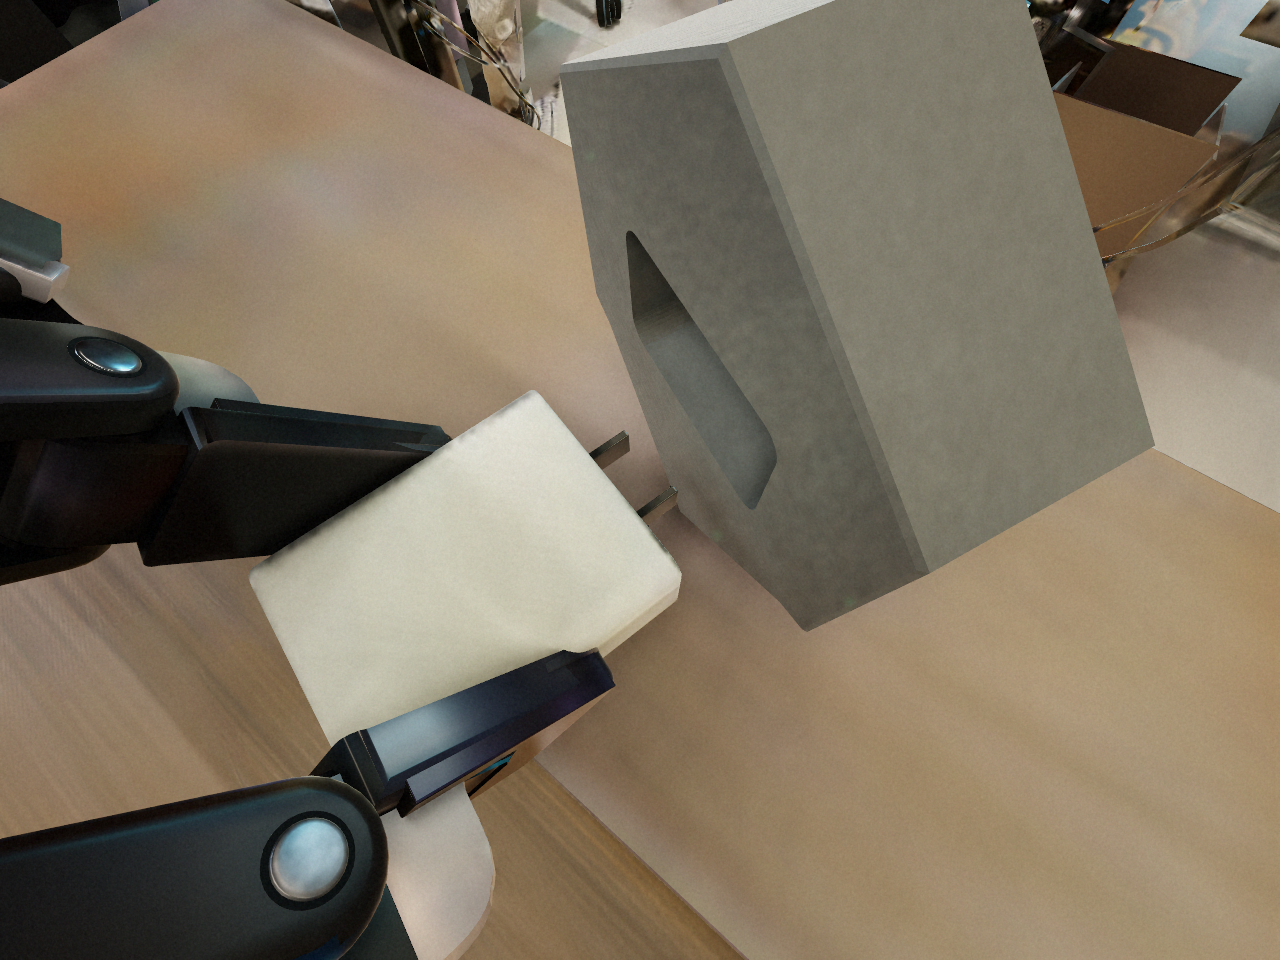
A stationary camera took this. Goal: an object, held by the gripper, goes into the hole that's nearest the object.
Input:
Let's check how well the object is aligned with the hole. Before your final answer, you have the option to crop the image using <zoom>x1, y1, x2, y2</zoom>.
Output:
<zoom>270, 120, 940, 790</zoom>
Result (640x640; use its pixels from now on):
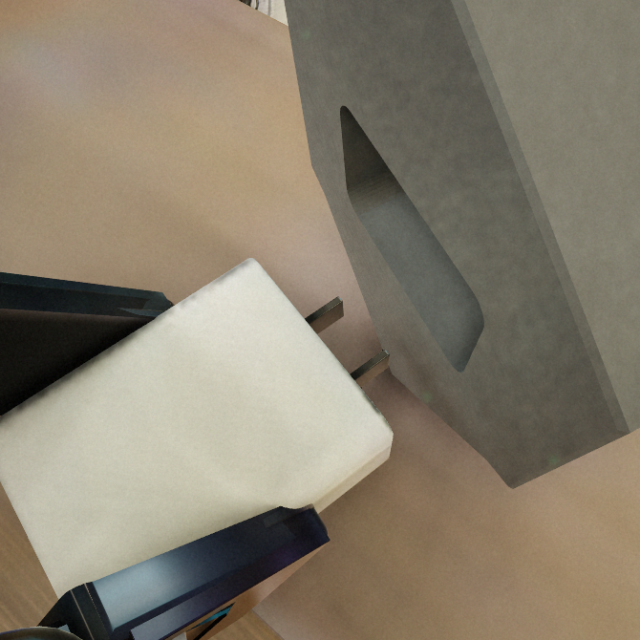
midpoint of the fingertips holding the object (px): (224, 440)
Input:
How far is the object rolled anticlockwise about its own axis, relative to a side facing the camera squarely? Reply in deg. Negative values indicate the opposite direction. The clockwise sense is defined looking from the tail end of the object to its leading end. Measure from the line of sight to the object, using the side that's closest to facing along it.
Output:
20
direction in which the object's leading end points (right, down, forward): [0.79, -0.57, 0.23]
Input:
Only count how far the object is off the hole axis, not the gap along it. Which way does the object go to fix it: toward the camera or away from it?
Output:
Toward the camera, 14.6 mm.
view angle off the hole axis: 73°
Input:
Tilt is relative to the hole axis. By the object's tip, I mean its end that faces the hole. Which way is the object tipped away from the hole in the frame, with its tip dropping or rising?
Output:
rising
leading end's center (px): (363, 331)
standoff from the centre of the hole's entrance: 8.5 mm
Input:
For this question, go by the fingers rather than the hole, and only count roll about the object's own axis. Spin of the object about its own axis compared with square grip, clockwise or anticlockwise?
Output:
clockwise
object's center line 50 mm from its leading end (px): (107, 514)
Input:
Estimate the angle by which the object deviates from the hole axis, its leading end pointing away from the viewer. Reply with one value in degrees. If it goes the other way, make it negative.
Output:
6
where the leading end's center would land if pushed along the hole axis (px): (406, 310)
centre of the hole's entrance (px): (402, 244)
